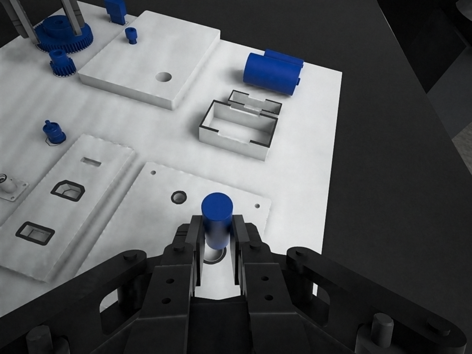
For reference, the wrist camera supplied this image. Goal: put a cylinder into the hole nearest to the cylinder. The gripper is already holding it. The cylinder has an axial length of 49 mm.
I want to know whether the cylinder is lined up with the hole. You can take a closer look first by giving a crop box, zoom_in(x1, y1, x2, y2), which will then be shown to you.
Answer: zoom_in(170, 170, 280, 280)
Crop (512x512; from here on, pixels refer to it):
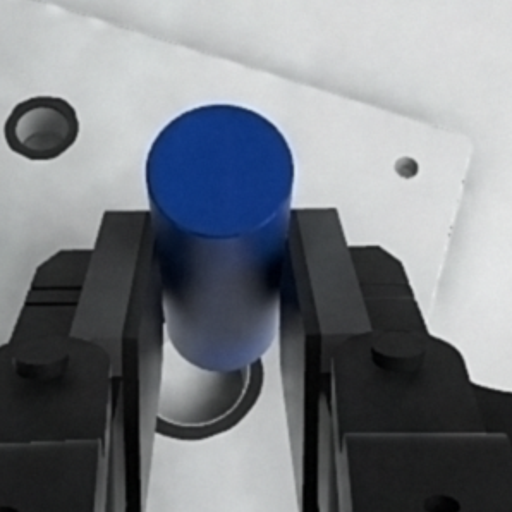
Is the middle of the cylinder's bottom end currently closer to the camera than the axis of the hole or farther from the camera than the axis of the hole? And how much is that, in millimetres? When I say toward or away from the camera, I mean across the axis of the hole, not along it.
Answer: Farther, 1.0 mm
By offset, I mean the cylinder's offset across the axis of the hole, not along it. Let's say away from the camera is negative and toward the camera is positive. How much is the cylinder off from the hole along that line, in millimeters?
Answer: -1.0 mm
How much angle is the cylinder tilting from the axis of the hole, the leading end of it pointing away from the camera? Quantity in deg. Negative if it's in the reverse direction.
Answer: 3
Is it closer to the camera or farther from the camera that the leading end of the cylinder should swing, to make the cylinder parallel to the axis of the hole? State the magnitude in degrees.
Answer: Closer, 3°
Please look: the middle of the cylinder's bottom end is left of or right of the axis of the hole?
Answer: Right
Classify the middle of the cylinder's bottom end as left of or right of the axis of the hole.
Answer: Right
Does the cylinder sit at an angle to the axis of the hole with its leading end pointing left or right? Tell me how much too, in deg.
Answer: Right, 3°
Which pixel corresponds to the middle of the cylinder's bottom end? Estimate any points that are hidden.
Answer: x=222, y=316
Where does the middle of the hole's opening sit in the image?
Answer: x=192, y=369
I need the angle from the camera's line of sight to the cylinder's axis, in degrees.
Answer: 19°
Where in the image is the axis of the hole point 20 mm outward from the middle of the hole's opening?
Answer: x=197, y=320
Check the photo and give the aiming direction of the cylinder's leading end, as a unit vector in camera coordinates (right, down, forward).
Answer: [-0.05, 0.52, 0.85]
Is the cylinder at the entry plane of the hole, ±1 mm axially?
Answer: No
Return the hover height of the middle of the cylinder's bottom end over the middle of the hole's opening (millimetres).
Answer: 19.9 mm
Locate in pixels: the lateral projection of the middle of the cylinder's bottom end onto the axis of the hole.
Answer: x=196, y=321
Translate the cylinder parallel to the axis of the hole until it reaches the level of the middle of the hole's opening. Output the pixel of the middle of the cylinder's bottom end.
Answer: x=215, y=365
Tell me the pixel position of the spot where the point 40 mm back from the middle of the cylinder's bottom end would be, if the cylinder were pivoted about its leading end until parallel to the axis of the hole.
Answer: x=240, y=185
